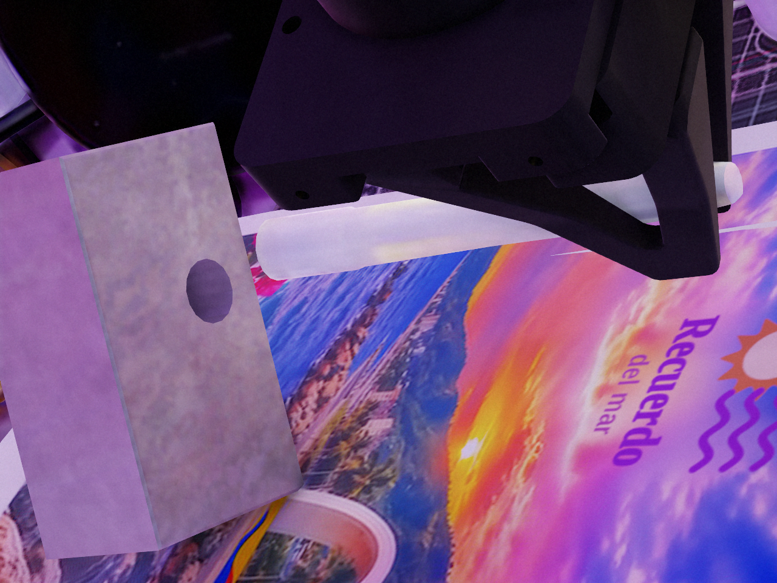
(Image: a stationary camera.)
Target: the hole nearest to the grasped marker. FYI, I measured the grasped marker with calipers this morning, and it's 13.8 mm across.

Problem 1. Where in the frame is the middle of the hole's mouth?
[209, 291]

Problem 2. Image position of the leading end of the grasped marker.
[270, 250]

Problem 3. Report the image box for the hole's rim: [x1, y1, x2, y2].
[186, 258, 232, 323]

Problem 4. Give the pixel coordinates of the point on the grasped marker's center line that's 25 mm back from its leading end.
[362, 235]

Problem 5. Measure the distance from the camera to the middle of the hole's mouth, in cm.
51.1 cm

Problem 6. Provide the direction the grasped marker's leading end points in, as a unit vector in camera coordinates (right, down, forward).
[-0.83, 0.11, 0.55]

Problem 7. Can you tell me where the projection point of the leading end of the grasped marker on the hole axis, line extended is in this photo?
[279, 277]

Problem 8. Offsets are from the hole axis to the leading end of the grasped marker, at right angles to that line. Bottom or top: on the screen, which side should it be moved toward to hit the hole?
bottom

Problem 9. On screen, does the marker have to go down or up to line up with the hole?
Down

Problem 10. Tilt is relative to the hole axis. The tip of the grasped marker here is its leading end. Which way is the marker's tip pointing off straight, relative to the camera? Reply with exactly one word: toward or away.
toward

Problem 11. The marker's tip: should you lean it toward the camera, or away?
away

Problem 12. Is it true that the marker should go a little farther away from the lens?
Yes

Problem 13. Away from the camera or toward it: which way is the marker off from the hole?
toward

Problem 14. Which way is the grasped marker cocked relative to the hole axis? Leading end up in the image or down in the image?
Up

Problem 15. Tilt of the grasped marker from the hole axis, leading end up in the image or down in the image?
Up
